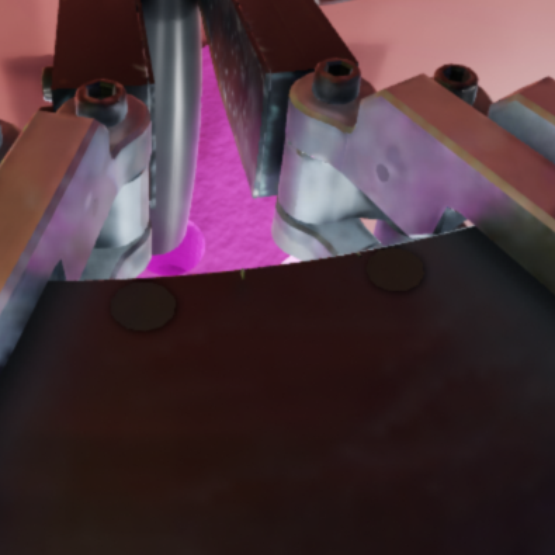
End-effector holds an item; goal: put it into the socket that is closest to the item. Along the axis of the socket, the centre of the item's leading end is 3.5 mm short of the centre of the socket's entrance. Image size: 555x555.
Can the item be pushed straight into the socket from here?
Not yet. Shift the item 5 mm to the right and 4 mm nearer to the camera. Then guide it straight in.
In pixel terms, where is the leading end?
(154,228)
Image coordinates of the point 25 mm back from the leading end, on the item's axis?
(155,188)
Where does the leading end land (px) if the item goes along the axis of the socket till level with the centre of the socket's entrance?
(154,233)
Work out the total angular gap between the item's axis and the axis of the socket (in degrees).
1 deg
